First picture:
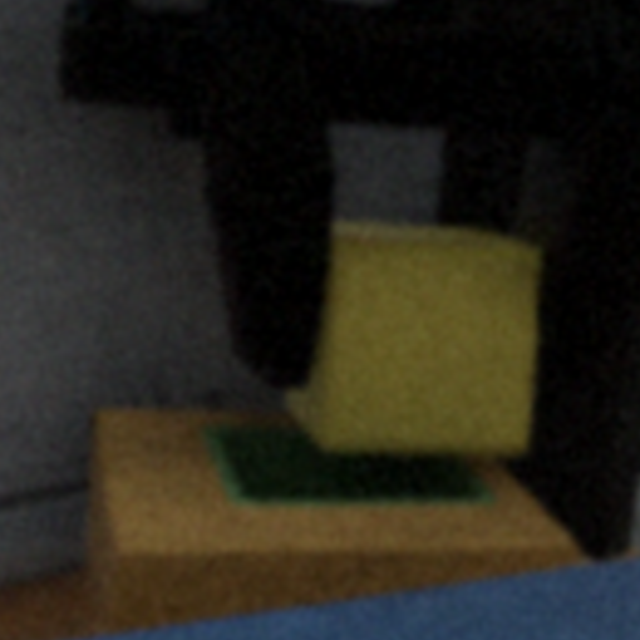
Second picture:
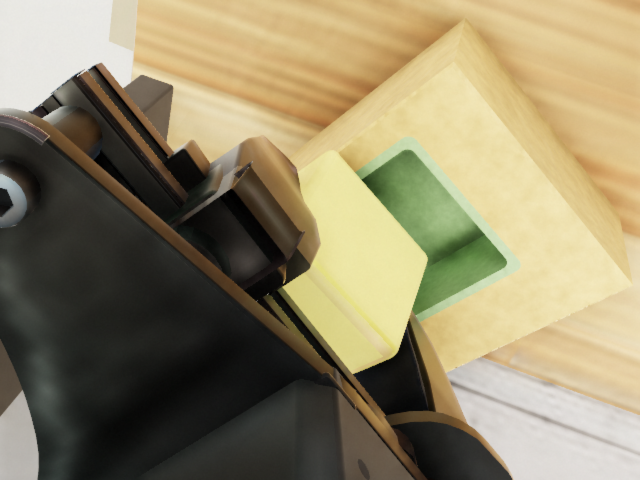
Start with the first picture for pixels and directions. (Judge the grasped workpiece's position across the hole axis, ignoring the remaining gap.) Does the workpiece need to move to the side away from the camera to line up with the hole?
No
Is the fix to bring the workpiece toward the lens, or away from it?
Toward the lens, 11 mm.
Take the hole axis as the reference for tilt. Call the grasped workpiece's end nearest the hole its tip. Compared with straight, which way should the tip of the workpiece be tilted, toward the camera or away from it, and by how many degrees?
Away from the camera, 4.6°
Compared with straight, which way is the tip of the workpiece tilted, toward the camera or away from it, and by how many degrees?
Toward the camera, 4.6°
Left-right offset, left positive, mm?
-8 mm
